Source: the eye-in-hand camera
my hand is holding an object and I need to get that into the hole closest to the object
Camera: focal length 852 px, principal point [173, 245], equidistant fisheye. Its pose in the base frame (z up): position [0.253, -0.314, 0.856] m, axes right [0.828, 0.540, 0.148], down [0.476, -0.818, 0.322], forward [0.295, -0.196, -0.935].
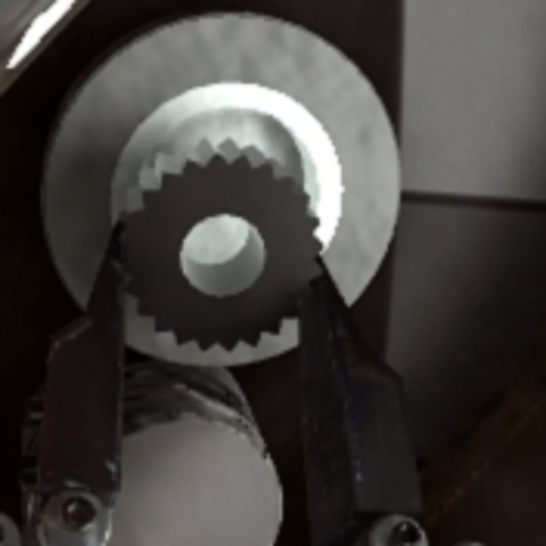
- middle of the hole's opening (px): [229, 200]
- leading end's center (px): [211, 228]
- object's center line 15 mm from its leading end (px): [219, 248]
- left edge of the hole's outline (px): [134, 204]
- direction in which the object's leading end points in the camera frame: [-0.06, -0.27, 0.96]
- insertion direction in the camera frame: [-0.15, -0.32, 0.94]
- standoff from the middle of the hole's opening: 15.9 mm
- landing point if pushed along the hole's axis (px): [198, 207]
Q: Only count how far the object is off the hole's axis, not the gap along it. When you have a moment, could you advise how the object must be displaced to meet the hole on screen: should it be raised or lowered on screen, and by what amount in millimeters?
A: Raised, 1.3 mm
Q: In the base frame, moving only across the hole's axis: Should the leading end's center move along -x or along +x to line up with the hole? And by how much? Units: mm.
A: 5.3 mm +x
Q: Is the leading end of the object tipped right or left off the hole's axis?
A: right
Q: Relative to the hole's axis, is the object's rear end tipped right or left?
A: left
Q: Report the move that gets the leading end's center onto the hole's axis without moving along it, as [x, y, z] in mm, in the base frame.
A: [5.3, 5.0, 0.0]
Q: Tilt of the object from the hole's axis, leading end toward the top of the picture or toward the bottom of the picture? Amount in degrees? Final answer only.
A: 3 deg down
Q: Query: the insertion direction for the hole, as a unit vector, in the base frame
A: [0.00, 0.00, -1.00]
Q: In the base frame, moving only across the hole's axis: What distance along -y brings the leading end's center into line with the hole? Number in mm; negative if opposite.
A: -5.0
